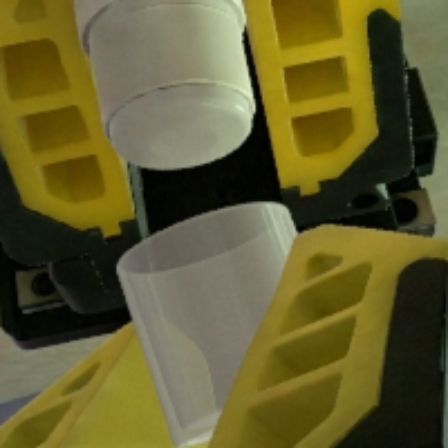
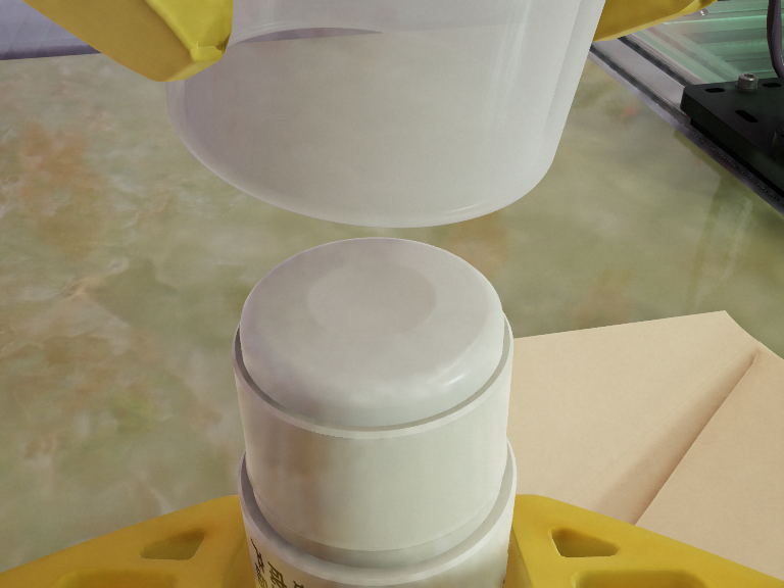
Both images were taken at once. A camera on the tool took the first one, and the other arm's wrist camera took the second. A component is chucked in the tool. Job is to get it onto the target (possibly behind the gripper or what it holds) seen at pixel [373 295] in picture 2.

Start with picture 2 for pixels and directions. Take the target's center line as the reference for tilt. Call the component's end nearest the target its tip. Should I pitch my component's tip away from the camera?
No.

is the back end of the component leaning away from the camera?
no

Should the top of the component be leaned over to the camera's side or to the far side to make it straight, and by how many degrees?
To the far side, 8 degrees.

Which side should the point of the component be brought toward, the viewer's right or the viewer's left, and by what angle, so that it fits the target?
The viewer's right, 7°
